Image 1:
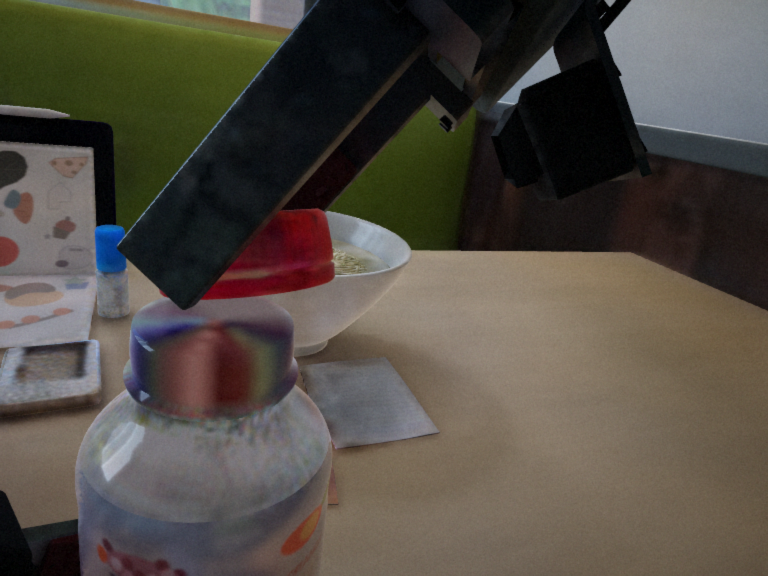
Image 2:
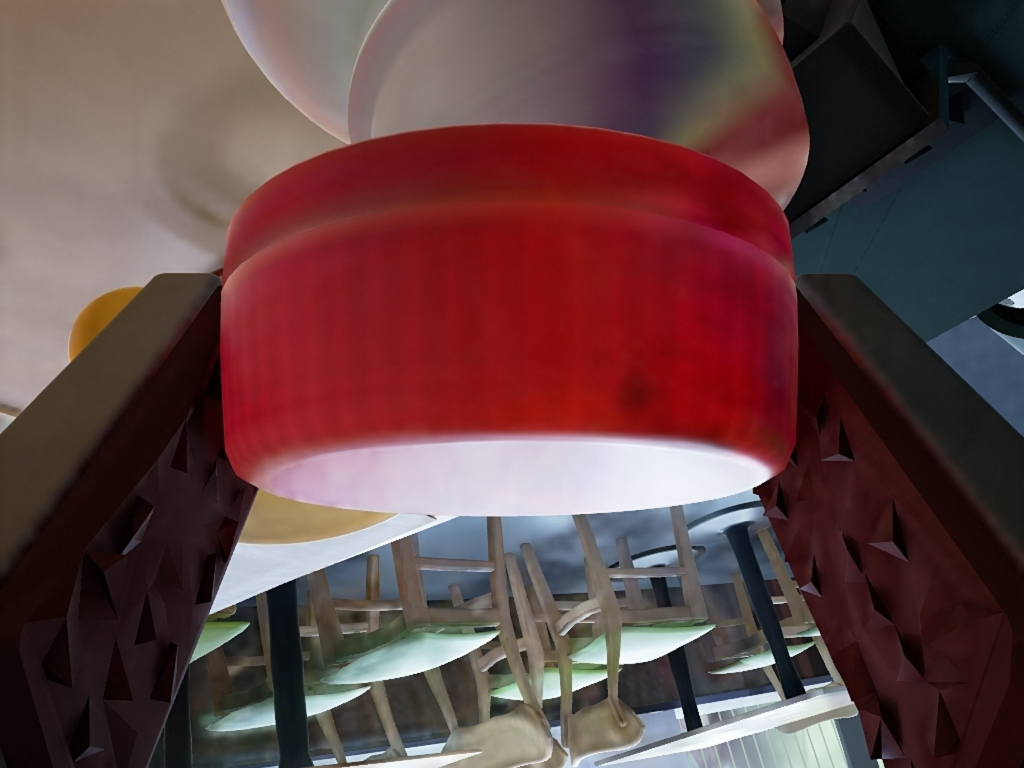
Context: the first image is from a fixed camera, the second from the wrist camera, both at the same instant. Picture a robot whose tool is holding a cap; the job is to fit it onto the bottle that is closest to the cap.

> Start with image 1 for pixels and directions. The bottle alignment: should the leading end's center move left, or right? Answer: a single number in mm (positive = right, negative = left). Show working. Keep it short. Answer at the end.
Leading end at x=250, y=284, bottle at x=216, y=320
Gap along the axis ≈ 6.3 mm
Pushed straight on, it lands at x=249, y=307
Its miss has a component of 32.7 px right
Scale that way ≈ 4.33 px/mm
Offset = 32.7 / 4.33 = 7.6 mm
=> -7.6
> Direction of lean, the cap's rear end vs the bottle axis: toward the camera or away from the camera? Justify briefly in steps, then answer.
Leading end at x=250, y=284
10 mm back along its center line: x=246, y=243
If it were straight, that would be at x=252, y=245
The difference has a component of 3.3 px away from the camera
At about 1.3 px/mm, that's 3.3 / 1.3 = 2.5 mm
Its rear end leans asin(2.5 / 10) = 14° that way, so its leading end points toward the camera
=> Away
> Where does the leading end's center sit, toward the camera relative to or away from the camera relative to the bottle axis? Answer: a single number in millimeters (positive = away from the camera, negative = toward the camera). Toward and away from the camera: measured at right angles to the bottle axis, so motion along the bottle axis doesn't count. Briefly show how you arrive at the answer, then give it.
Image 1: leading end at x=250, y=284, bottle at x=216, y=320
Image 2: leading end at x=508, y=263, bottle at x=602, y=215
Let g be the gap along the axis, d the offset away from image 1's camera, and s the offset to the right in image 1
s ≈ 7.6 mm
In image 1 it looks 8.8 mm out along the axis: 0.9 g + 0.43 d - 0.01 s = 8.8
In image 2 it looks -7.8 mm across the axis (right is positive): -1.0 d - 0.07 s = -7.8
Solving: g = 6.4 mm, d = 7.3 mm
=> 7.3
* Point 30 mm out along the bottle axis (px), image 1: x=219, y=192
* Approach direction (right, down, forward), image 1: [-0.14, 0.92, 0.36]
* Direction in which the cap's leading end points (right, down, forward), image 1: [0.06, 0.99, 0.16]
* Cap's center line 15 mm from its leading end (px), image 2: x=510, y=457
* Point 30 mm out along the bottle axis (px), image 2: x=709, y=552
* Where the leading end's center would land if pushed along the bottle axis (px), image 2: x=492, y=198
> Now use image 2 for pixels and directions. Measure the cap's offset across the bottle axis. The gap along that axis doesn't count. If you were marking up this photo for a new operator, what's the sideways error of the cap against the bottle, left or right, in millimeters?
Left, 8.3 mm
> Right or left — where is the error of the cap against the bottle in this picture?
Left
